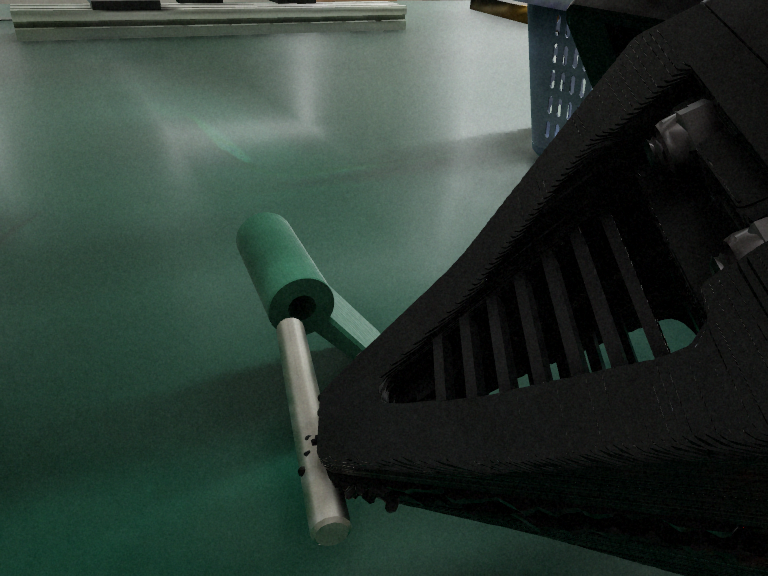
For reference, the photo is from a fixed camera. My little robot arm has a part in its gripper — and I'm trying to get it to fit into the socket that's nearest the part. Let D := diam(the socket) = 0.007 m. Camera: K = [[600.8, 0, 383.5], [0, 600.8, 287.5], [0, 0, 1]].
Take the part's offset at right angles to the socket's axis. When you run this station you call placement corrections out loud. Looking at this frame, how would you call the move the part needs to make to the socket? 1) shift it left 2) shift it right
2
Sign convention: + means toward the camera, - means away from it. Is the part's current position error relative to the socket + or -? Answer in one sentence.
The error is +.
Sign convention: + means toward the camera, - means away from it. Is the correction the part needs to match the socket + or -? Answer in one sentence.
The correction is -.
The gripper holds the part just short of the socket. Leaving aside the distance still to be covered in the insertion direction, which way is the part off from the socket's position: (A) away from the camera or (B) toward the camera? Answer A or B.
B
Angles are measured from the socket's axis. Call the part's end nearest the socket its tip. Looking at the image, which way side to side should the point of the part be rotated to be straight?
Left
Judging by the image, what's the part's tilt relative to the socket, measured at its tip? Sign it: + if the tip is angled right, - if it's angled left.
8°
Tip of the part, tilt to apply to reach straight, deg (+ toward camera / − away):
4°
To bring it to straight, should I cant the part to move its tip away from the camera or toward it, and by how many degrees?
Tip toward the camera, 4°
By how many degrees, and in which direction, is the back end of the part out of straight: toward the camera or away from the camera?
4°, toward the camera
